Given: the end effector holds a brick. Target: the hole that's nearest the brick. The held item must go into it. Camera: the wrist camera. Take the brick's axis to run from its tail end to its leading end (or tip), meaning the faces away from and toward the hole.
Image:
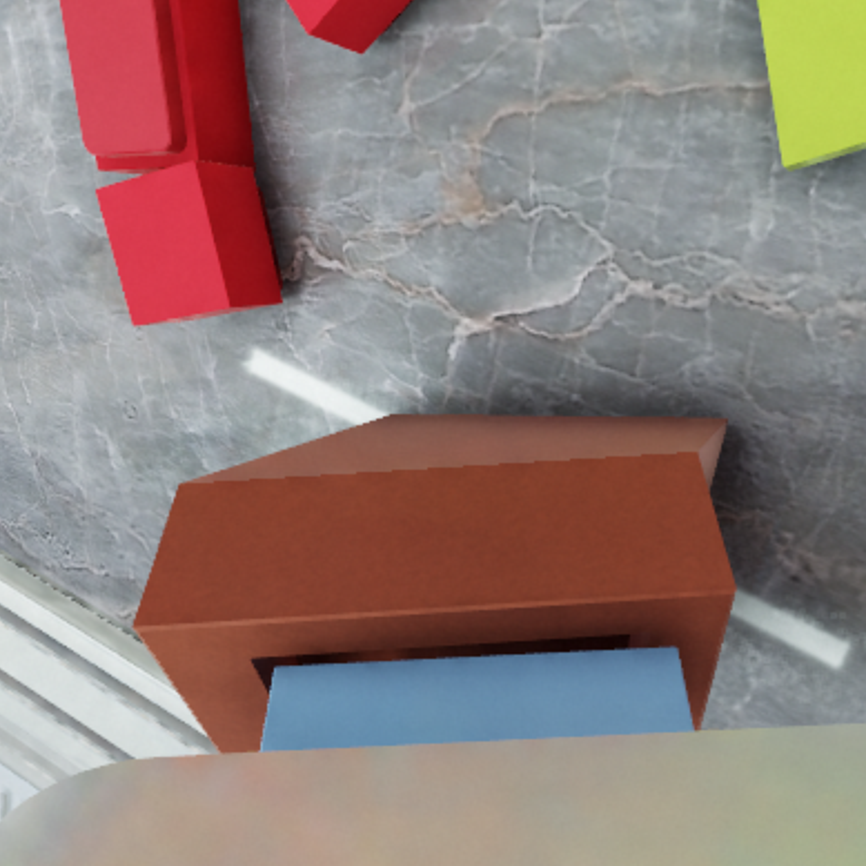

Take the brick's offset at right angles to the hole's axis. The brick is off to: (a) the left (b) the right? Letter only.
b
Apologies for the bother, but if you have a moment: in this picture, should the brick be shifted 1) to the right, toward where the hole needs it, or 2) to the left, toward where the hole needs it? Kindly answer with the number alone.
2
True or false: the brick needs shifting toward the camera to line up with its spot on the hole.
False
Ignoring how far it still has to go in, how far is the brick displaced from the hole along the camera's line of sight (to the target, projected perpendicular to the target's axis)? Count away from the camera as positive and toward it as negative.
-2 mm
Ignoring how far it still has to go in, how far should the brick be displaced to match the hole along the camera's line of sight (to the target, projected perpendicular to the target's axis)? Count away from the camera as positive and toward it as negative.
+2 mm
